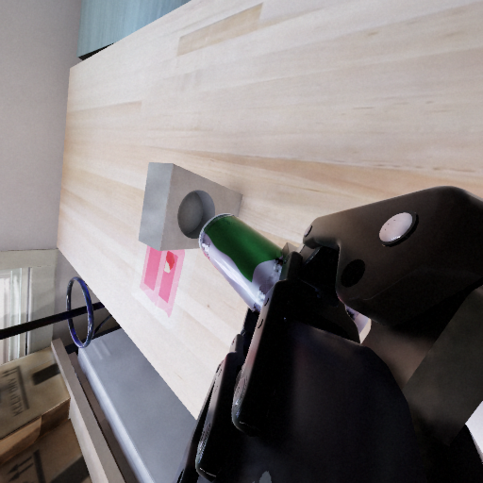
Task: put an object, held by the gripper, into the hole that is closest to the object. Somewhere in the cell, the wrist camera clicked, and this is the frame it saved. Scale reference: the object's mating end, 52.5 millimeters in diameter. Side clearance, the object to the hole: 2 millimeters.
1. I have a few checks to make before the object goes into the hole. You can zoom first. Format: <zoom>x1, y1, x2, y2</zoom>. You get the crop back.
<zoom>150, 130, 320, 300</zoom>
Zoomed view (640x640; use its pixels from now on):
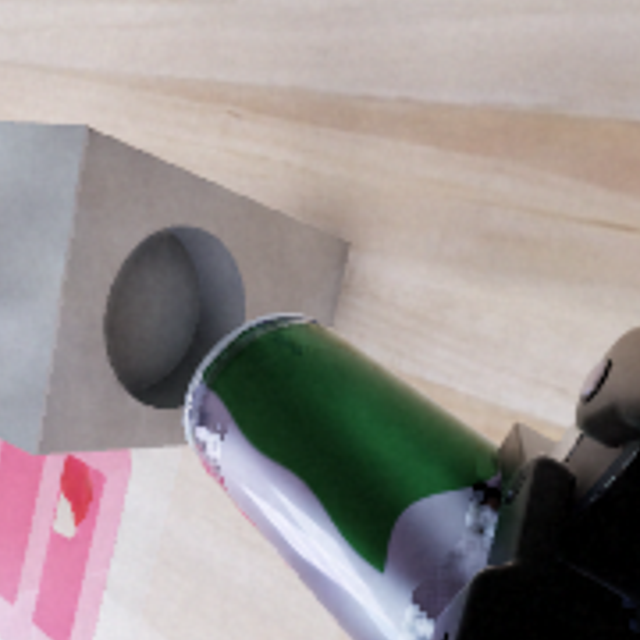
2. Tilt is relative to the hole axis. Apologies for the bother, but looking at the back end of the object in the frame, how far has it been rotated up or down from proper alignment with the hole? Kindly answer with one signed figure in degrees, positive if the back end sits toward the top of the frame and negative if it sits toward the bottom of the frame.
-17°
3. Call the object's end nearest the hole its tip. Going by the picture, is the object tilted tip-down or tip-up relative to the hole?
tip-up
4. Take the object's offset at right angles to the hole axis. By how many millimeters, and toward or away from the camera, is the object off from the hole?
2.6 mm away from the camera.
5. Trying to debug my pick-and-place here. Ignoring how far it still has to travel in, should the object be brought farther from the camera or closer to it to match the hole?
Closer
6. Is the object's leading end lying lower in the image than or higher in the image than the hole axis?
lower
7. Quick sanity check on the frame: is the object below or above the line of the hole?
Below
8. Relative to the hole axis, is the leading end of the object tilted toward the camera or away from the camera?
away
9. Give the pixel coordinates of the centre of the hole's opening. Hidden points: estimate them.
(183, 320)
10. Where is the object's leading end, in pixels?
(265, 395)
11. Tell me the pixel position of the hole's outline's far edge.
(240, 340)
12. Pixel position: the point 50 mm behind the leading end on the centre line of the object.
(378, 497)
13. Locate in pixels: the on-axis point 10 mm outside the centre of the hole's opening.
(206, 326)
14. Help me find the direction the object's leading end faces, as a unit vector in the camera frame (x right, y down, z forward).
[-0.61, -0.50, 0.61]
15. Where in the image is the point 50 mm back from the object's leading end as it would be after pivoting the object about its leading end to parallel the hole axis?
(422, 445)
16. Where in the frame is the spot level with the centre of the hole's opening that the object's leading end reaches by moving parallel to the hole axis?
(176, 366)
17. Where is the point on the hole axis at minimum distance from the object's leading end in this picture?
(274, 345)
